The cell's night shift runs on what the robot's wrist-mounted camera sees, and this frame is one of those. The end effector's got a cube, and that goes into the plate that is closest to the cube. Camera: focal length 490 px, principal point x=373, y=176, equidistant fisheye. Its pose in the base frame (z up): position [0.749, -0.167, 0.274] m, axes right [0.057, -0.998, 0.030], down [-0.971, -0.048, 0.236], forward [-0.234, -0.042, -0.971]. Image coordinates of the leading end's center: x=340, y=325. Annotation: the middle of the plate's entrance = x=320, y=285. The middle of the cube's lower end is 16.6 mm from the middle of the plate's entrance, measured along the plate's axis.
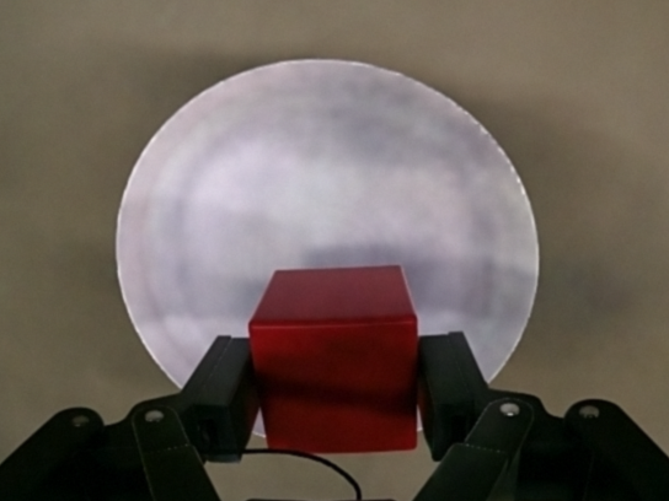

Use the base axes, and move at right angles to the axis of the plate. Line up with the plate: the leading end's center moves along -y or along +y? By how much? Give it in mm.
+y, 9.5 mm
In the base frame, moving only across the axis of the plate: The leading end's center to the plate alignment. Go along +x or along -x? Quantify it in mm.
+x, 9.0 mm
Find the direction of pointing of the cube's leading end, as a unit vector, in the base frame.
[-0.10, 0.01, -0.99]
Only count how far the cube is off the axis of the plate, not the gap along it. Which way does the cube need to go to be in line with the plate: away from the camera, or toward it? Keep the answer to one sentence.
It needs to go toward the camera.
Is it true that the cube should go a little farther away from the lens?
No
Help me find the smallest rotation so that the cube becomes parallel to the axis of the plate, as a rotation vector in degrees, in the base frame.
[0, -6, 0]
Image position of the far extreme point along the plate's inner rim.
x=306, y=440
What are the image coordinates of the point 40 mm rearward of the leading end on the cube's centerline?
x=338, y=377
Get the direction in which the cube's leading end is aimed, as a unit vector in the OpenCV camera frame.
[-0.04, -0.13, 0.99]
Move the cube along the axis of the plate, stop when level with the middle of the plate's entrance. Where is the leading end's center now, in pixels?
x=342, y=305
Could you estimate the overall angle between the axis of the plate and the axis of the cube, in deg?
6.0°
